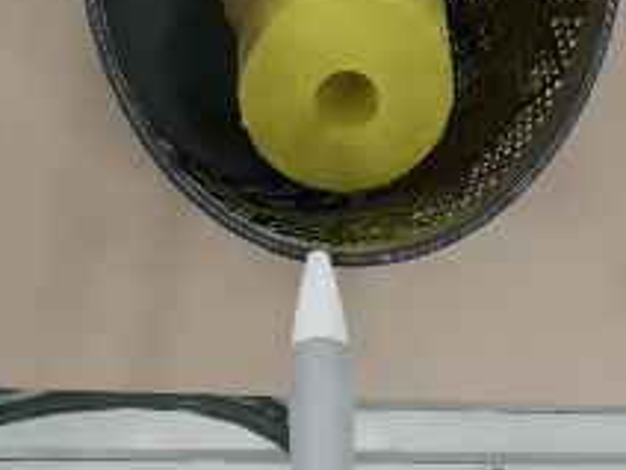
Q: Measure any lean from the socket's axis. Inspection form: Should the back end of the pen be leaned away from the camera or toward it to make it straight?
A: The back end should be leaned 23° toward the camera.
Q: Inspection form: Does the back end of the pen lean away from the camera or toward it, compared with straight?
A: The back end leans 23° away from the camera.
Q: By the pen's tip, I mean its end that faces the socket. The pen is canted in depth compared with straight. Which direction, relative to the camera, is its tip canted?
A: Toward the camera
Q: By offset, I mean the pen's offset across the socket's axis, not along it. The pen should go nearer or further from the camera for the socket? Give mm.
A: Further, 2.8 mm.
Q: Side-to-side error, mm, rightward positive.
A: -6.2 mm
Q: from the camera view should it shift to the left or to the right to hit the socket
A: to the right
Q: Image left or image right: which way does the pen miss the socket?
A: Image left
